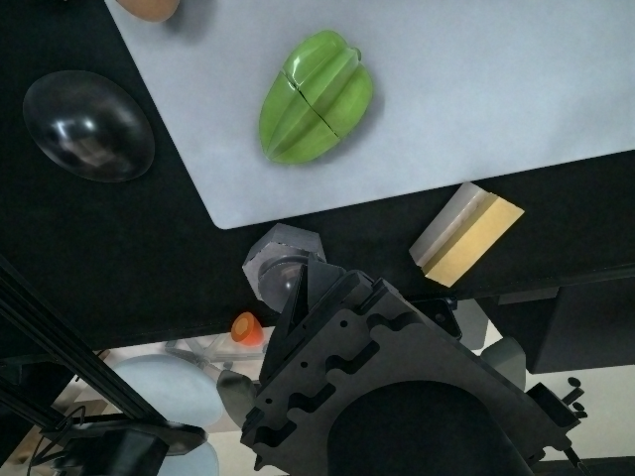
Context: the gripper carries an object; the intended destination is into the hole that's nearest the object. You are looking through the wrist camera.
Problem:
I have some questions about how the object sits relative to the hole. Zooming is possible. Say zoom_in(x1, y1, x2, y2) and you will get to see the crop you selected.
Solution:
zoom_in(230, 190, 370, 330)
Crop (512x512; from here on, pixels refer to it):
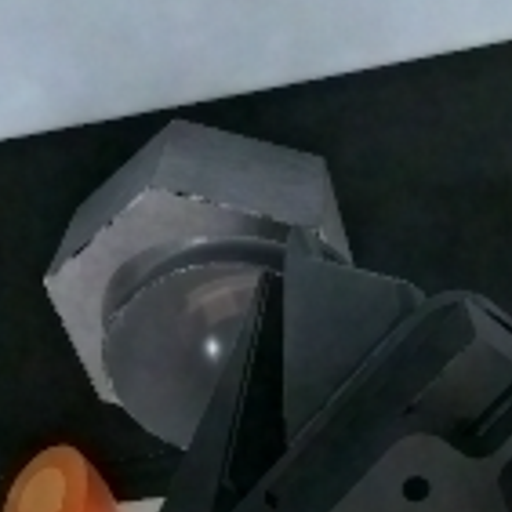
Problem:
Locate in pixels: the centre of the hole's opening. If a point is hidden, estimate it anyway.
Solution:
(204,321)
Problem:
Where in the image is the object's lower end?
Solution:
(249,283)
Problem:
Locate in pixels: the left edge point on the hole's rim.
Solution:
(100,304)
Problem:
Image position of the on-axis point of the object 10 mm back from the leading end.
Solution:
(245,313)
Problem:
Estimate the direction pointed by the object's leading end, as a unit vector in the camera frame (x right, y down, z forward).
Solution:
[0.03, -0.53, 0.85]
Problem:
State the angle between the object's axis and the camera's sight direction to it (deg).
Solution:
39°
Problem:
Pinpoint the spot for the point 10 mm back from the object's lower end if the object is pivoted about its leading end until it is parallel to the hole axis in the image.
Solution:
(245,312)
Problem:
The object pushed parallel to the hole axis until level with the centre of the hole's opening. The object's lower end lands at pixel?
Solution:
(252,261)
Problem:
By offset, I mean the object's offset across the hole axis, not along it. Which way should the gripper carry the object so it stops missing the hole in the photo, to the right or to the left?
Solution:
It should carry it to the left.
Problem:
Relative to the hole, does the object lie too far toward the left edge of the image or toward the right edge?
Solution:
It lies too far toward the right edge.
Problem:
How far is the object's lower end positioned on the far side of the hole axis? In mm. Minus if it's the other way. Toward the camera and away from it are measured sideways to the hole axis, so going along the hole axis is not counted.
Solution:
-19.4
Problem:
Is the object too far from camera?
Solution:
No
